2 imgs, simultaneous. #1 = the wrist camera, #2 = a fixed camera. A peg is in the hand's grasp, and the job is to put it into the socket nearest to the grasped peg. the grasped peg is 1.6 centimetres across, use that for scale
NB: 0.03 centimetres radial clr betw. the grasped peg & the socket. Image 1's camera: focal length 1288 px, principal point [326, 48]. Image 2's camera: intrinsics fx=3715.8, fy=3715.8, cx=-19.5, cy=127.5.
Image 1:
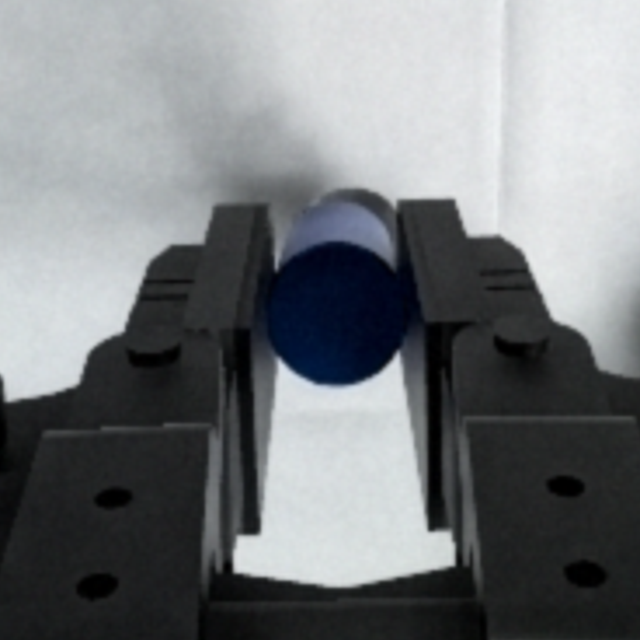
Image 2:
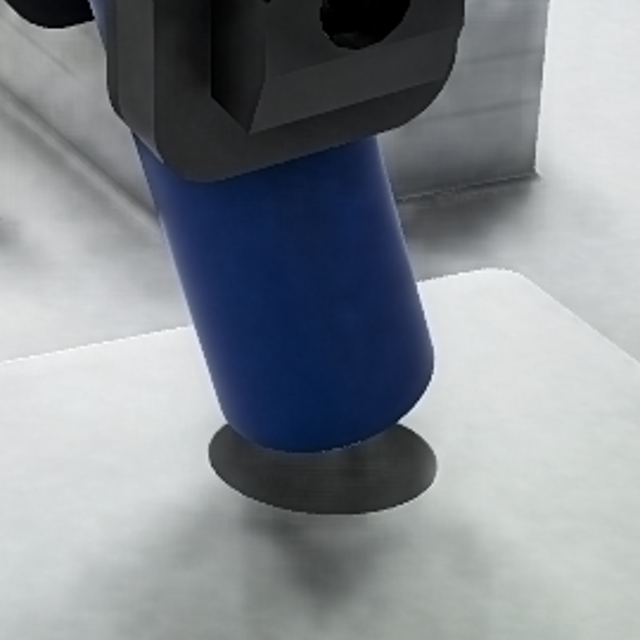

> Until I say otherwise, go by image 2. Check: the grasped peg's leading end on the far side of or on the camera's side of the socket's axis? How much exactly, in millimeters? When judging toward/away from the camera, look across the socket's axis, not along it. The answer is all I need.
3.0 mm to the camera's side

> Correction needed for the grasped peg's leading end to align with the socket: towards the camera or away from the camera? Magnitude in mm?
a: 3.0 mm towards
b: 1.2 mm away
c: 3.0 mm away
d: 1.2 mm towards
c

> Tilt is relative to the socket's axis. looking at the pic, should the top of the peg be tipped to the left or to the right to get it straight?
right

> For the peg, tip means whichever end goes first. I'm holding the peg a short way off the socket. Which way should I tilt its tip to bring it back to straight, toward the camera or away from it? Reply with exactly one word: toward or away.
toward

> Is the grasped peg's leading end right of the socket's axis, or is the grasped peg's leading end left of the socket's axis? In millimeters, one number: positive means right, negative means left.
-0.1
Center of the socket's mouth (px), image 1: [348, 237]
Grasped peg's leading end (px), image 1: [338, 255]
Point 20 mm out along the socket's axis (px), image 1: [366, 305]
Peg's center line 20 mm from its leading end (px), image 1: [337, 275]
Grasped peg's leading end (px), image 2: [326, 378]
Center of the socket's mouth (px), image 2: [322, 457]
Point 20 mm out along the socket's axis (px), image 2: [339, 212]
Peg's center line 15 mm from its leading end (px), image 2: [281, 226]
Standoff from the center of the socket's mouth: 8.1 mm
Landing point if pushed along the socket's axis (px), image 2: [320, 476]
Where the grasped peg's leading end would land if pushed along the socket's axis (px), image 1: [332, 229]
